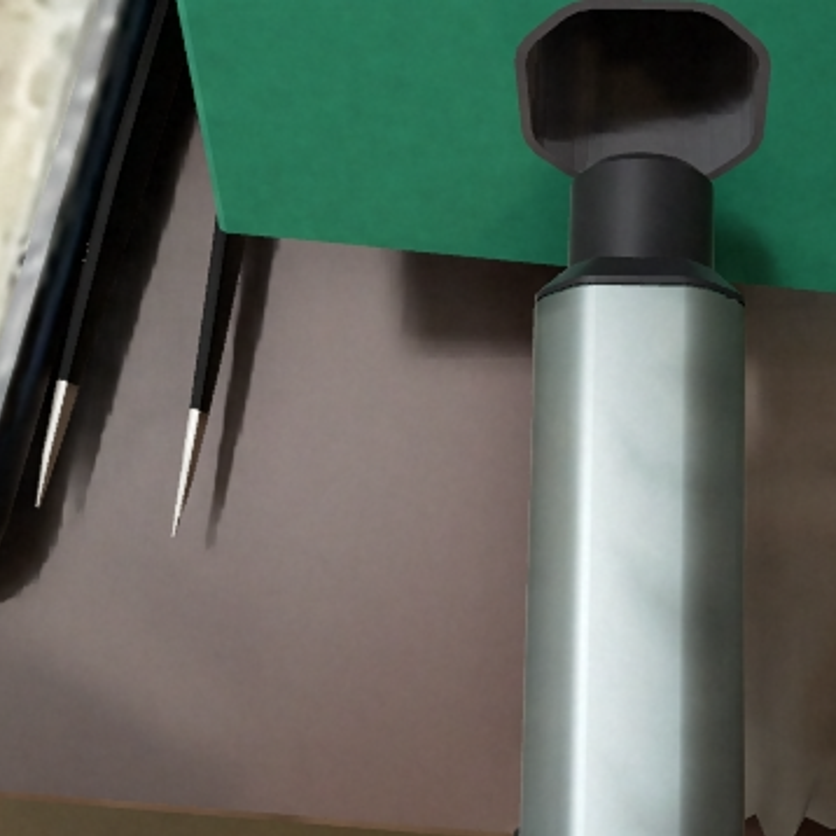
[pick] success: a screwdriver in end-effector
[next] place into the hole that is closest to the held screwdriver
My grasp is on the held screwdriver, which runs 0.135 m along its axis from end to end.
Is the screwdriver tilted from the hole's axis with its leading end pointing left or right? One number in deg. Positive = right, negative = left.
0
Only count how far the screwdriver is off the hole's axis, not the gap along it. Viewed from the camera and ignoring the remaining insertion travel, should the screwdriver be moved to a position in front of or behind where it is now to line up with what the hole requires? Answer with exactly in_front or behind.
in_front
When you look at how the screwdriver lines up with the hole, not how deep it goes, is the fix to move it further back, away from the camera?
No
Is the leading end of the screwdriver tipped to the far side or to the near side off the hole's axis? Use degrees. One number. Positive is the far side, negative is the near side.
-17
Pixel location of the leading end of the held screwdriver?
(642, 179)
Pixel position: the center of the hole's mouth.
(642, 99)
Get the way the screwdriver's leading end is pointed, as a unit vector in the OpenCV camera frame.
[0.01, -0.98, 0.18]
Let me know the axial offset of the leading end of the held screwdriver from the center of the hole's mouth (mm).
3.3 mm
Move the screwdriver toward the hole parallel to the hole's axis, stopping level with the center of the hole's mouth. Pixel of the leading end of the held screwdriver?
(643, 148)
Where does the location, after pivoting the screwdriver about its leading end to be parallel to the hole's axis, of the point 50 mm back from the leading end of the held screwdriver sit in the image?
(631, 762)
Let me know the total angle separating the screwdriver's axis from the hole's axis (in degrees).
17°
